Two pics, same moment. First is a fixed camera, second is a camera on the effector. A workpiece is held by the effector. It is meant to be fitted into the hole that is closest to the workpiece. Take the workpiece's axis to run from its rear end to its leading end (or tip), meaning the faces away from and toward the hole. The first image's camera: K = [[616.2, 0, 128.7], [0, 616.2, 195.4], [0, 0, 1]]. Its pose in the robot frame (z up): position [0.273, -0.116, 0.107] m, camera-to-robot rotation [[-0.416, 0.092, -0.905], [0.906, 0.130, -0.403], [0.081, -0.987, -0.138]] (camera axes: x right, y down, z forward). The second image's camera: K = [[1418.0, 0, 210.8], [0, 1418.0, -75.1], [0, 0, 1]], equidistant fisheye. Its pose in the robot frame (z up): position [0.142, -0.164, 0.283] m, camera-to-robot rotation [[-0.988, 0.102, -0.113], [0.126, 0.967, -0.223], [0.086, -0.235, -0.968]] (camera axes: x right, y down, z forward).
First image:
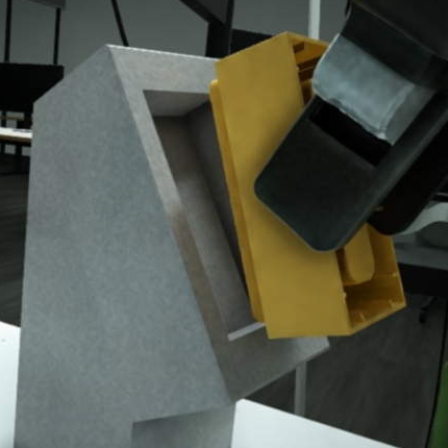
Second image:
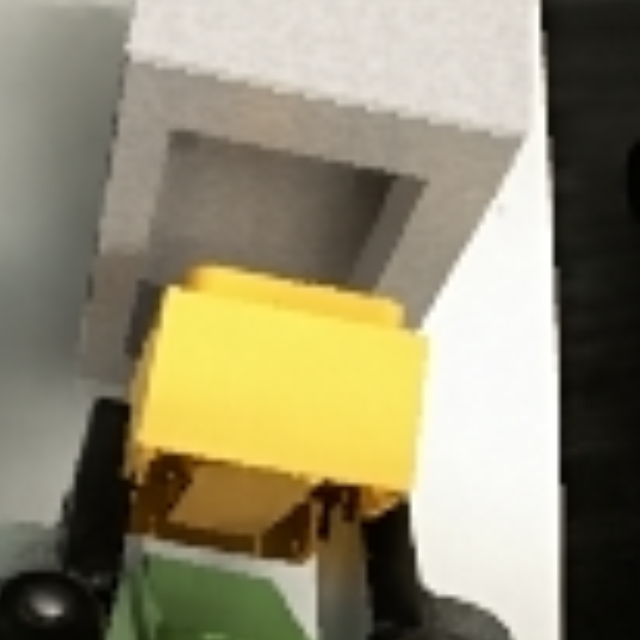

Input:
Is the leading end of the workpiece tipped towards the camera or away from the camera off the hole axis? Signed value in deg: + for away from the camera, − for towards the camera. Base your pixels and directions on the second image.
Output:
-9.9
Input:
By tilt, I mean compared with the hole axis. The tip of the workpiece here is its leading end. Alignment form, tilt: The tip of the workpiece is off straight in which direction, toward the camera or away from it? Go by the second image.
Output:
The tip is off straight by 9.9° toward the camera.
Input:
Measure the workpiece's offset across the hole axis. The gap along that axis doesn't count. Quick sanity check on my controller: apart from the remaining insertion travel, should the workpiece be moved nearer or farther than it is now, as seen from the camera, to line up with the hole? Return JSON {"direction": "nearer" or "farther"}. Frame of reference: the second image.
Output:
{"direction": "nearer"}
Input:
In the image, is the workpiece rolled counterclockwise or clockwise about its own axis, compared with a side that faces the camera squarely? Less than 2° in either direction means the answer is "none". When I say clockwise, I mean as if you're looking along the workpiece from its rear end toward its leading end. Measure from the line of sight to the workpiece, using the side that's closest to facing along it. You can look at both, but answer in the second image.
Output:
clockwise
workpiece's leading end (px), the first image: (259,197)
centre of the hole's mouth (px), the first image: (223,203)
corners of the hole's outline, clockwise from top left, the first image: (141,89), (217,94), (298,310), (229,341)
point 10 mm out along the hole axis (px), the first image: (253,190)
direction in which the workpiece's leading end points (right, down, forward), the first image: [-0.71, 0.19, 0.68]
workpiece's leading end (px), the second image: (259,349)
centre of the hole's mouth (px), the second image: (257,280)
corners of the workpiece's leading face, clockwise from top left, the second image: (191,259), (408,301), (311,415), (144,383)
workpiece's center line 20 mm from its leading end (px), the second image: (237,488)
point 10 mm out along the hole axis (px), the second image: (247,342)
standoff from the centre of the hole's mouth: 9.6 mm
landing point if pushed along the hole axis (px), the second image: (268,290)
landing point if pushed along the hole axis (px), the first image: (230,210)
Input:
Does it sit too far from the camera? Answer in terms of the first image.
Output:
Yes.
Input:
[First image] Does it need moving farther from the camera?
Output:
No.
